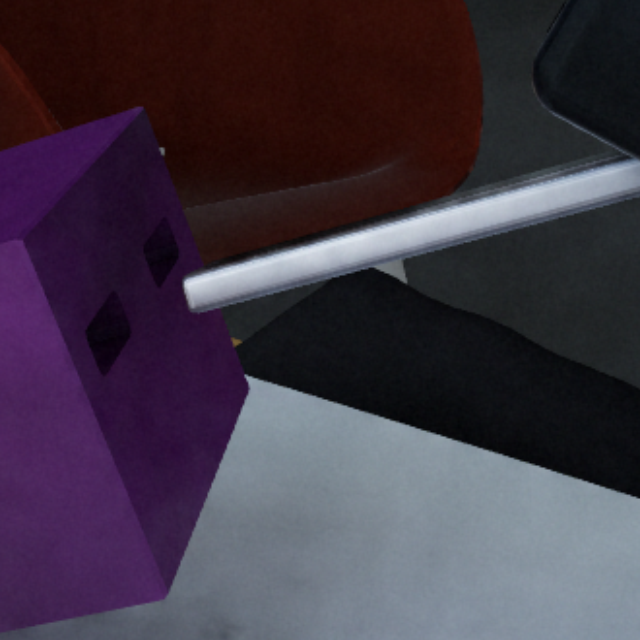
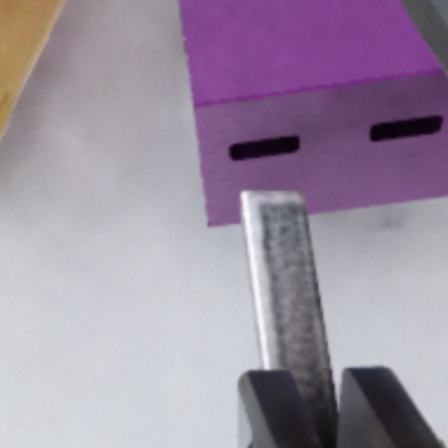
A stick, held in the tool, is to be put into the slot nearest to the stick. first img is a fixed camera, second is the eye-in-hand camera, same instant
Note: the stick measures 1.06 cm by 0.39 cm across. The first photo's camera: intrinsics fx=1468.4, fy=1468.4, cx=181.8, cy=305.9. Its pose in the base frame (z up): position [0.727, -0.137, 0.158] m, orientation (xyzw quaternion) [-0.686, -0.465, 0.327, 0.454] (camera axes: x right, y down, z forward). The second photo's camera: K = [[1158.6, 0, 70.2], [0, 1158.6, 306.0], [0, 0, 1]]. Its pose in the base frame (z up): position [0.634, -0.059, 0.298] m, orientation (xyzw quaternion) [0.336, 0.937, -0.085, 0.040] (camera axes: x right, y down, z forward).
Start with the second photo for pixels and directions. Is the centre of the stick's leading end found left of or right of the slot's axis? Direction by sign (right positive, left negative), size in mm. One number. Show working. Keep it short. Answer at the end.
Leading end at [270, 194], slot at [264, 148]
Gap along the axis ≈ 10.7 mm
Pushed straight in, it lands at [262, 141]
Its miss has a component of 1.0 px left
Scale that way ≈ 5.91 px/mm
Offset = 1.0 / 5.91 = 0.2 mm
Final answer: -0.2
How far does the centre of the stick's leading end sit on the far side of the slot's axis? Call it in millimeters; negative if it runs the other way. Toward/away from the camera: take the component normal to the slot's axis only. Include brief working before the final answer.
The second photo: leading end at [270, 194], slot at [264, 148]
The first photo: leading end at [197, 288], slot at [109, 332]
Let g be the gap along the axis, d the offset away from the second photo's camera, and s the offset to the right in the second photo
s ≈ -0.2 mm
In the second photo it looks 7.7 mm out along the axis: 0.83 g + 0.56 d = 7.7
In the first photo it looks -1.9 mm across the axis (down is positive): 0.93 d - 0.38 s = -1.9
Solving: g = 10.7 mm, d = -2.1 mm
Final answer: -2.1
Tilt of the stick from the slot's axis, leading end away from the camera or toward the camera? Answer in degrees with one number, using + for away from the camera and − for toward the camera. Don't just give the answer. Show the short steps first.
If it were straight, the stick would be seen about 58° from end-on
It's seen about 58° from end-on
Its back end leans 58 - 58 = 0°
Final answer: 0
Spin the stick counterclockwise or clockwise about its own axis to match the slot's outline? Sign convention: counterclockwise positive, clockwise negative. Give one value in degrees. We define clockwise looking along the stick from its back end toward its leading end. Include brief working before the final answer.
Across its leading end, its midline runs from [239, 194] to [301, 193]
Matched to the slot, that would run from [238, 198] to [302, 190]
So it's rolled about 13° clockwise
Final answer: +13
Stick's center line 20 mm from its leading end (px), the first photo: [392, 235]
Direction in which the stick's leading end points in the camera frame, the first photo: [-0.91, 0.24, 0.33]
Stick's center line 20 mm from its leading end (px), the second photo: [285, 300]
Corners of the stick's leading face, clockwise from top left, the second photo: [241, 188], [304, 187], [299, 200], [237, 200]
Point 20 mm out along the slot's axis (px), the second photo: [280, 248]
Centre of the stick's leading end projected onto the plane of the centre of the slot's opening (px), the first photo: [101, 315]
